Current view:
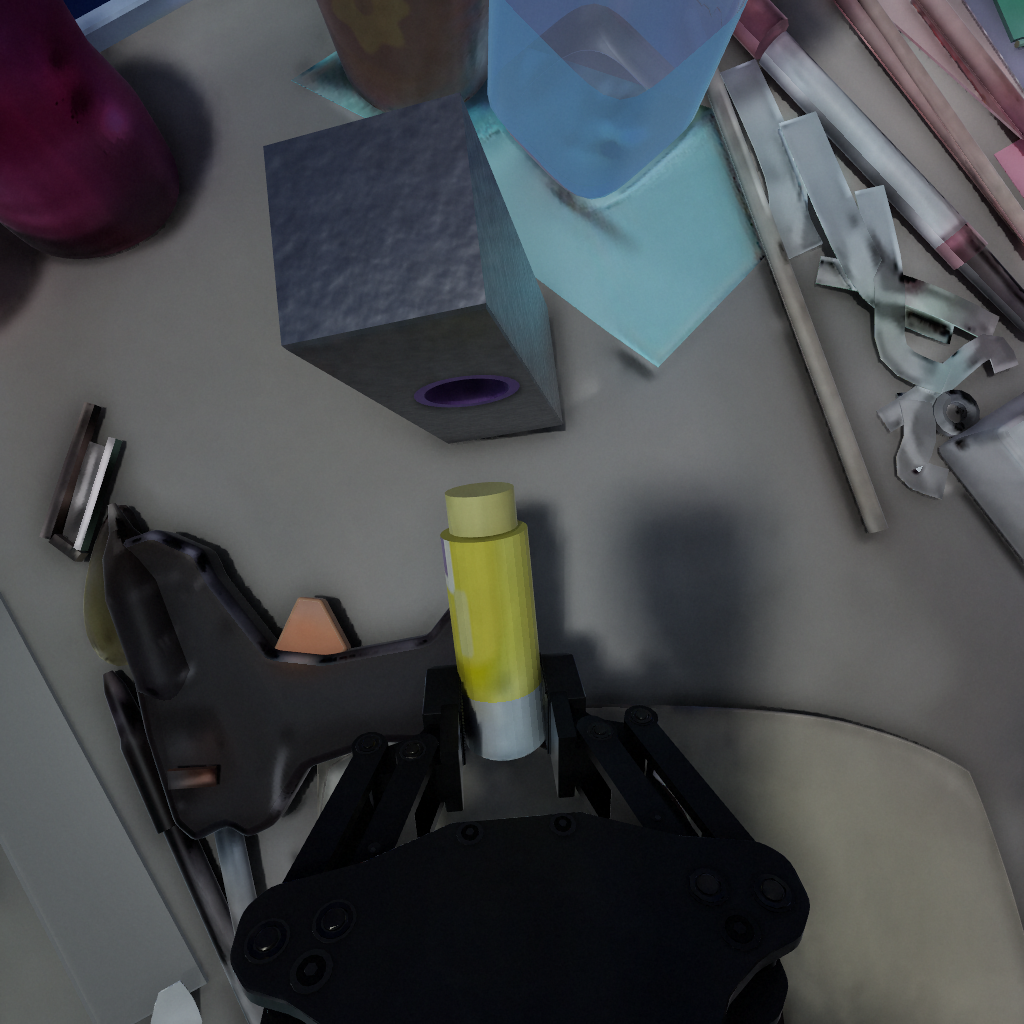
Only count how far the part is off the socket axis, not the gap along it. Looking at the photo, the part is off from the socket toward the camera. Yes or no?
Yes

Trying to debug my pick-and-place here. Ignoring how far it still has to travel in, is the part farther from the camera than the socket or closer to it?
Closer

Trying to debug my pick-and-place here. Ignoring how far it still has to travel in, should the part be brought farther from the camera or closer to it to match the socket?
Farther

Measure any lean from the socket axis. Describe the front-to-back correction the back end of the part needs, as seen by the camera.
Leaning toward the camera

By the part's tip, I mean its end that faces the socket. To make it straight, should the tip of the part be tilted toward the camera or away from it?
The tip should be tilted 19° away from the camera.
